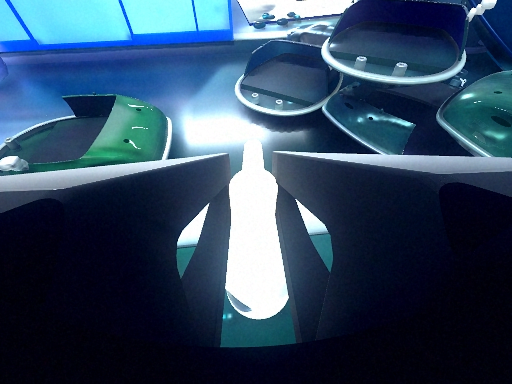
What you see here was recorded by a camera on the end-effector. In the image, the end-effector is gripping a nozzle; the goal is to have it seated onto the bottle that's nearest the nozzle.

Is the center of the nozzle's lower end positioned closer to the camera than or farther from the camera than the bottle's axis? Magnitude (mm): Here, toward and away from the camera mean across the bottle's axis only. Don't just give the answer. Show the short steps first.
Leading end at (253, 216), bottle at (260, 238)
Gap along the axis ≈ 25.5 mm
Pushed straight on, it lands at (254, 246)
Its miss has a component of 7.4 px closer to the camera
Scale that way ≈ 1.89 px/mm
Offset = 7.4 / 1.89 = 3.9 mm
=> 3.9 mm closer

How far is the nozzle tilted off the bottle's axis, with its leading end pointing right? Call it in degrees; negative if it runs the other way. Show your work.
Leading end at (253, 216)
30 mm back along its center line: (250, 158)
If it were straight, that would be at (251, 159)
The difference has a component of 1.2 px left
At about 3.41 px/mm, that's 1.2 / 3.41 = 0.4 mm
Its back end leans asin(0.4 / 30) = 1° that way, so its leading end points right
=> 1
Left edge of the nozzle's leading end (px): (231, 216)
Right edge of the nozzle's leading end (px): (275, 216)
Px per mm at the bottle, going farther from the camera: 1.8
